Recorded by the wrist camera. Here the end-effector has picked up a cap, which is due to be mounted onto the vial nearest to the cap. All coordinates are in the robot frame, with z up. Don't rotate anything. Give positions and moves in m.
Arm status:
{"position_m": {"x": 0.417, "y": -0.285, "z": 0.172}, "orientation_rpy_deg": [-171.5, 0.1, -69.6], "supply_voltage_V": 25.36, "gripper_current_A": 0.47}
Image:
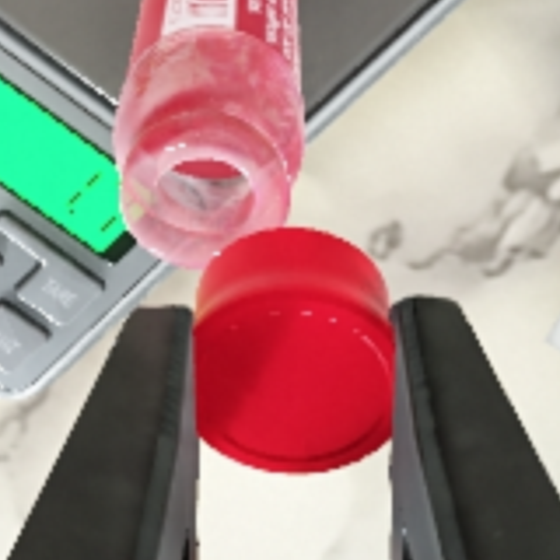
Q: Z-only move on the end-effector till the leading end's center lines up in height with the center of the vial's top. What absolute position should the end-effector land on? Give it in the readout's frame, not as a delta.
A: {"x": 0.417, "y": -0.285, "z": 0.162}
